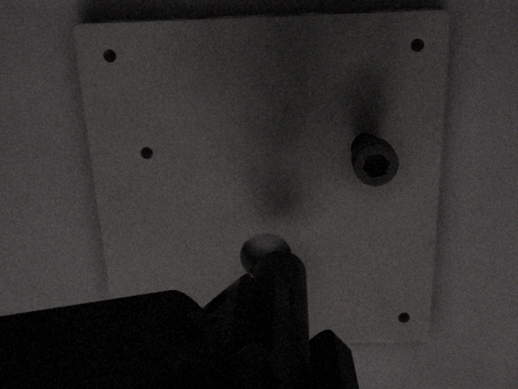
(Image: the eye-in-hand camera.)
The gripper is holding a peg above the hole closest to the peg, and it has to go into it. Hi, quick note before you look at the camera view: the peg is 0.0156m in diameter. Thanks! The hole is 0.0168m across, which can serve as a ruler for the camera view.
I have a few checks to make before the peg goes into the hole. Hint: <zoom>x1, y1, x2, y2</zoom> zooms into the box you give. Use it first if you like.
<zoom>200, 160, 360, 320</zoom>
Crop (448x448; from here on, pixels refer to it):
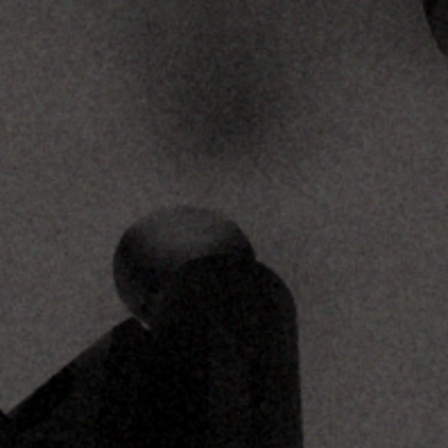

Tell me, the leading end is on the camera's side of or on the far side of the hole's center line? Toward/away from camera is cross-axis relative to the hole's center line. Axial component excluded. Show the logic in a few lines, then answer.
Leading end at [224, 317], hole at [184, 270]
Gap along the axis ≈ 18.5 mm
Pushed straight in, it lands at [224, 244]
Its miss has a component of 27.5 px towards the camera
Scale that way ≈ 7.75 px/mm
Offset = 27.5 / 7.75 = 3.5 mm
Final answer: camera's side

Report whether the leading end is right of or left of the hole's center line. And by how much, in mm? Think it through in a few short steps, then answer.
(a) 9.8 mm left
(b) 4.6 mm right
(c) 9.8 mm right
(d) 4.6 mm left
Leading end at [224, 317], hole at [184, 270]
Gap along the axis ≈ 18.5 mm
Pushed straight in, it lands at [224, 244]
Its miss has a component of 39.1 px right
Scale that way ≈ 8.53 px/mm
Offset = 39.1 / 8.53 = 4.6 mm
Final answer: b

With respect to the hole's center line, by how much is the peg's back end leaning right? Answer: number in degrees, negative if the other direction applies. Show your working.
Leading end at [224, 317]
10 mm back along its center line: [222, 364]
If it were straight, that would be at [223, 363]
The difference has a component of 1.5 px left
At about 9.92 px/mm, that's 1.5 / 9.92 = 0.2 mm
Its back end leans asin(0.2 / 10) = 1° that way, so its leading end points right
Final answer: -1

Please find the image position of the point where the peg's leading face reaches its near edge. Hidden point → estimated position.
[226, 251]

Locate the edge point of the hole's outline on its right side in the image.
[256, 273]

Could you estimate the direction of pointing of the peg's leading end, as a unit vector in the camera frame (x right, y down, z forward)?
[0.05, -0.35, 0.93]

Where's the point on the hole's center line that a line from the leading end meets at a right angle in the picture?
[180, 345]

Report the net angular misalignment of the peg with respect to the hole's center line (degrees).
1°
